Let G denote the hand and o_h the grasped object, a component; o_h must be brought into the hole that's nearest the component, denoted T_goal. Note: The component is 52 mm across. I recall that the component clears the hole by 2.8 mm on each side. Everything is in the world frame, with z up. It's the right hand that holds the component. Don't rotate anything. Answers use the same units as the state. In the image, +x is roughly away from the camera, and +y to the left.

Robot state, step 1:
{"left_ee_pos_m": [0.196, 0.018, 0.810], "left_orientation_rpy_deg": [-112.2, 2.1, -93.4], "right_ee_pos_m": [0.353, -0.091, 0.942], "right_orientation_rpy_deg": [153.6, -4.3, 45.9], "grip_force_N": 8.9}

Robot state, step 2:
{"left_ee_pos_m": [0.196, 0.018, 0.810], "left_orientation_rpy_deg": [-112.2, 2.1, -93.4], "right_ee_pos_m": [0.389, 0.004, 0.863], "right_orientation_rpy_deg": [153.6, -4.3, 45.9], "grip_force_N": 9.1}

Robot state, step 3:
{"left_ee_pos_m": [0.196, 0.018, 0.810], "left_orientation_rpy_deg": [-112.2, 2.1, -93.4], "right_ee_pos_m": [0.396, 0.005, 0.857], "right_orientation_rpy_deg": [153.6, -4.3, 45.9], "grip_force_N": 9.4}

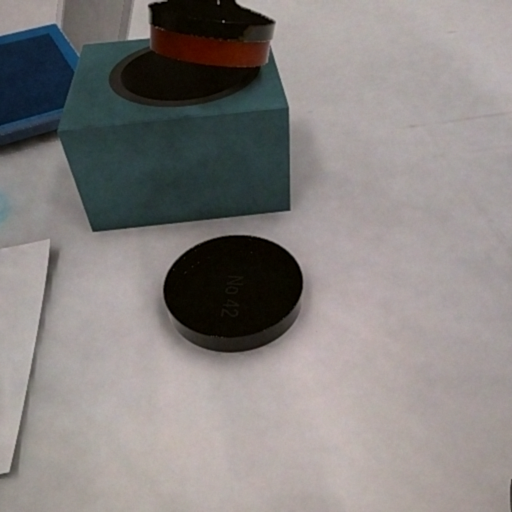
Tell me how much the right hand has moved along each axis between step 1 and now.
[0.043, 0.096, -0.085]

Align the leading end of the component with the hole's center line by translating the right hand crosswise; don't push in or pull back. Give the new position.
[0.406, 0.017, 0.857]

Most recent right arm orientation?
[153.6, -4.3, 45.9]
